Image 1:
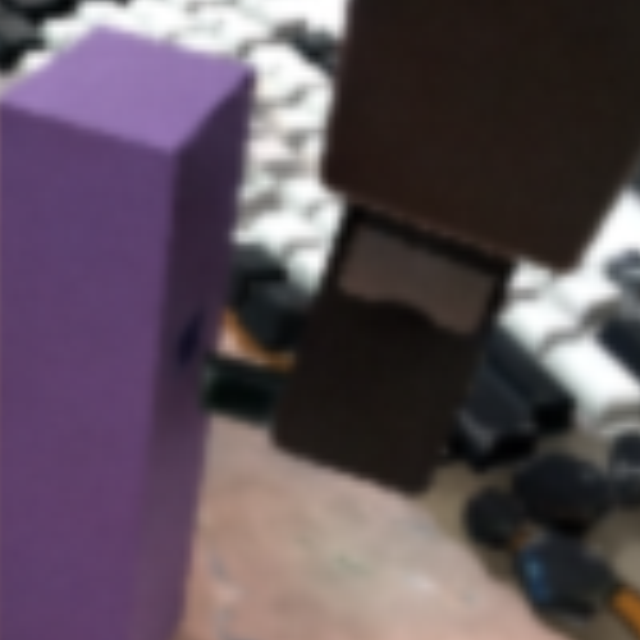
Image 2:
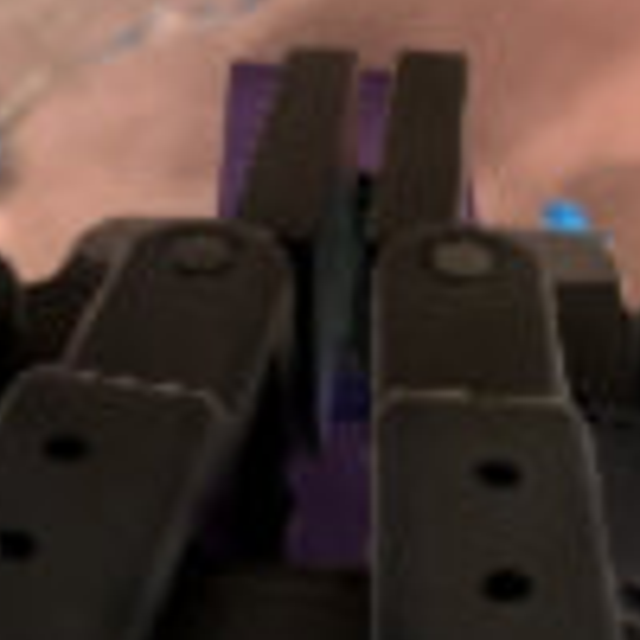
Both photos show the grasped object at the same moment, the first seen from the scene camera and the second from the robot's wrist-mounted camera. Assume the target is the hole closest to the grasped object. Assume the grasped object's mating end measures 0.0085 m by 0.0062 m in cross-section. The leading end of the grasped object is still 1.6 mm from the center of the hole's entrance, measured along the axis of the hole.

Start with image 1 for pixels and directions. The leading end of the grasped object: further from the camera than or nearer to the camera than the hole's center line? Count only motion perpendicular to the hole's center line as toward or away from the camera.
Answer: further
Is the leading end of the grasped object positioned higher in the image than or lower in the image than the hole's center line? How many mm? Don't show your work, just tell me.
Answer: 3.8 mm lower
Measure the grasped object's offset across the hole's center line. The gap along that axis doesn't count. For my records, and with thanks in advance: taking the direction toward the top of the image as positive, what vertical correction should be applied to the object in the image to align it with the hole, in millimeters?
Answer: +3.8 mm
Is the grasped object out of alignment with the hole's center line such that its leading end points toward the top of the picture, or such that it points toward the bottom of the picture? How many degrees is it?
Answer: 2 deg up
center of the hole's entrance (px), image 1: [189, 341]
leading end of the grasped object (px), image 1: [197, 373]
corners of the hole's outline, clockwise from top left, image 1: [205, 301], [199, 347], [174, 383], [179, 335]
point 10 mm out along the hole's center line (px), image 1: [260, 363]
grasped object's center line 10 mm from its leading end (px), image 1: [267, 396]
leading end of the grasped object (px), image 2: [373, 358]
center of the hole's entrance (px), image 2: [374, 399]
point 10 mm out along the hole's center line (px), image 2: [381, 322]
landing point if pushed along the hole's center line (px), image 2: [372, 370]
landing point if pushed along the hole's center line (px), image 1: [186, 370]
